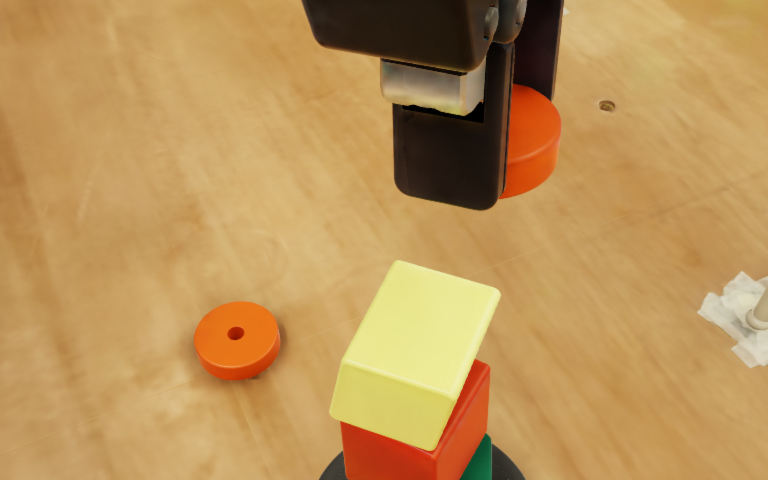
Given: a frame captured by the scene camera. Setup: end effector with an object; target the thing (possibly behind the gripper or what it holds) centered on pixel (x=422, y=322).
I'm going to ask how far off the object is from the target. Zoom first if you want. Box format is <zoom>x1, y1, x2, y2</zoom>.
<zoom>280, 50, 710, 480</zoom>
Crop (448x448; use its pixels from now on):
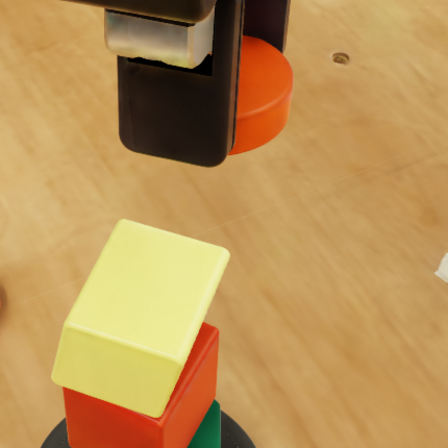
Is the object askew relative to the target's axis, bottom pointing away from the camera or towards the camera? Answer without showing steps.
Towards
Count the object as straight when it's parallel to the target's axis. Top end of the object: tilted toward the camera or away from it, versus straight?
Away
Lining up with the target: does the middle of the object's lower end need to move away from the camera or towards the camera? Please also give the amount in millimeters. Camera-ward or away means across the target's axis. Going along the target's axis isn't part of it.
19 mm towards
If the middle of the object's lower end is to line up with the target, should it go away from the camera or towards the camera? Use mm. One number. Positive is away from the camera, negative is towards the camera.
-19
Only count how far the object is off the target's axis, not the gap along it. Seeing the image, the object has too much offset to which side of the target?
The right
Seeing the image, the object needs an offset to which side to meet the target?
The left
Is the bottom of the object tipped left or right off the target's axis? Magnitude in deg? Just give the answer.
1° left
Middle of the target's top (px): [148, 283]
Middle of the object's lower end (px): [202, 109]
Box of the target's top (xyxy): [62, 215, 230, 360]
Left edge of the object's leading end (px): [117, 106]
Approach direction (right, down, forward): [0.03, 0.68, 0.73]
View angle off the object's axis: 56°
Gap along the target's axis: 37 mm
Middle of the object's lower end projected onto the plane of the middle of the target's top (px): [197, 223]
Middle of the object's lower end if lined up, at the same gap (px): [147, 170]
